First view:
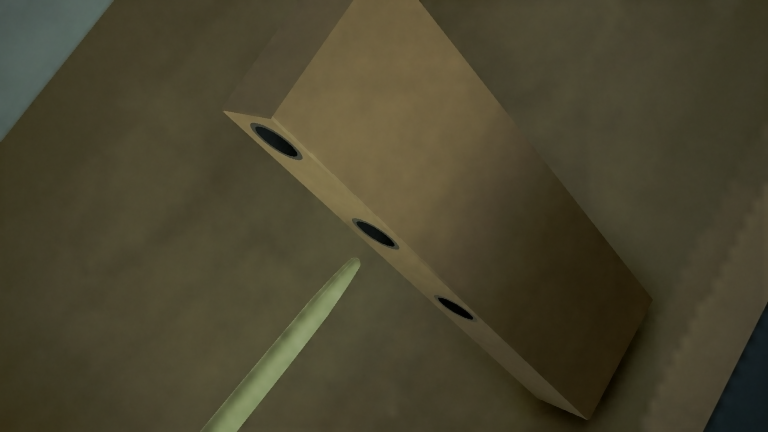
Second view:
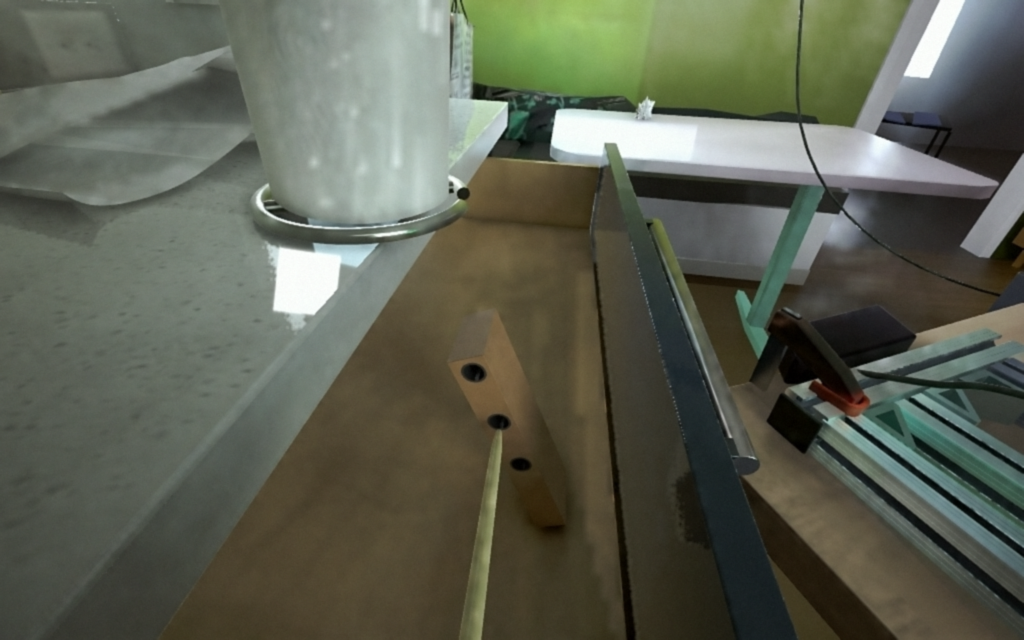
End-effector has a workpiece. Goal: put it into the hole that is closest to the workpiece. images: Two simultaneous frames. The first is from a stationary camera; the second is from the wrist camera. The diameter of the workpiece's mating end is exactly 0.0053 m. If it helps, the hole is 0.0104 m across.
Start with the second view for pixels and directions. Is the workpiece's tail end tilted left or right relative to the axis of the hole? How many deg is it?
Right, 1 deg
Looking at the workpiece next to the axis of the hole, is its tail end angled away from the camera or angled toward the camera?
Toward
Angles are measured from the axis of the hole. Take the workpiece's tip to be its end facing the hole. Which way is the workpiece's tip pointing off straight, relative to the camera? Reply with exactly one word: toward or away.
away
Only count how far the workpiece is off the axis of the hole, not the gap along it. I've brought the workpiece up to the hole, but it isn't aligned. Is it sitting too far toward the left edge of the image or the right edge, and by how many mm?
The right edge, 0.7 mm
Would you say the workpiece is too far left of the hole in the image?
No
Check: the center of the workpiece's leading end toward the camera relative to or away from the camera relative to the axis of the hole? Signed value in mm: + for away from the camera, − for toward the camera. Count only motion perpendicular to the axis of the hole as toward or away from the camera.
-2.5
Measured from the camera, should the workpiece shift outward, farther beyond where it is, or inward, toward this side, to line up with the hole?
Outward
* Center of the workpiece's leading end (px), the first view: x=357, y=259
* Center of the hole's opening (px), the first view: x=375, y=234
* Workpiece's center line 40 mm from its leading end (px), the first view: x=249, y=392
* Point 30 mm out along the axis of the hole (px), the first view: x=306, y=342
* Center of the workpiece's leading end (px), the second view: x=498, y=430
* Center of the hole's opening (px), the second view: x=499, y=422
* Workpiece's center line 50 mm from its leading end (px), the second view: x=490, y=494
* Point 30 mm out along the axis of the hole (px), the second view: x=490, y=468
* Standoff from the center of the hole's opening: 8.0 mm
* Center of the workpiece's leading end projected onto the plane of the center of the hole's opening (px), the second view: x=500, y=419
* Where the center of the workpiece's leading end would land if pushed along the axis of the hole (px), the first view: x=375, y=231
